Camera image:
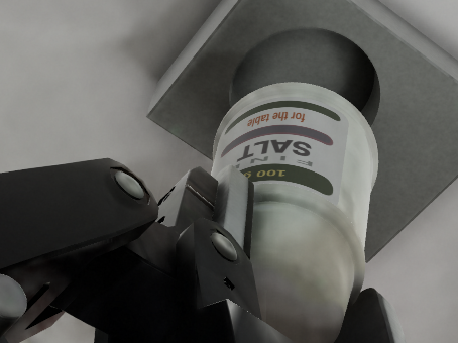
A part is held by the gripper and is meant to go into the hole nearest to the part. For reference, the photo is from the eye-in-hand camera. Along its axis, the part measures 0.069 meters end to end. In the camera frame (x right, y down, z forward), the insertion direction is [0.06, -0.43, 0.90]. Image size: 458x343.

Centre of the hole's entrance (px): (304, 97)
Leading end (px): (295, 155)
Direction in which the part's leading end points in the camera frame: [0.16, -0.41, 0.90]
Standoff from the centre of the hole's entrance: 27.1 mm
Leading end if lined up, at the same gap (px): (307, 141)
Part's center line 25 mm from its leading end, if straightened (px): (296, 207)
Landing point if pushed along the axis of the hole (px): (293, 110)
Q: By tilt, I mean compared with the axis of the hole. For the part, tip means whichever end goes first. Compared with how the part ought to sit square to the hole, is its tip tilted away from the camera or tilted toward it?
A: Away from the camera
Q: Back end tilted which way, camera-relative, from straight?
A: Toward the camera.
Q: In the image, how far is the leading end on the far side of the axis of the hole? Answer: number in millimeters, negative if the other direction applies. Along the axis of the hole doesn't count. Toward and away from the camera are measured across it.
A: 4.1
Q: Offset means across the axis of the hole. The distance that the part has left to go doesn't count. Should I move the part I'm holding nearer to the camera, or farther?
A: I should move it nearer.
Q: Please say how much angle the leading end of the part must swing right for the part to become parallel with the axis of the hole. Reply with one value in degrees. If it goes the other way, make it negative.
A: -5
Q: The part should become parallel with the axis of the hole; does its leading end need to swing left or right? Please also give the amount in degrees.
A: Left, 5°
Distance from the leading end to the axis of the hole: 5.4 mm
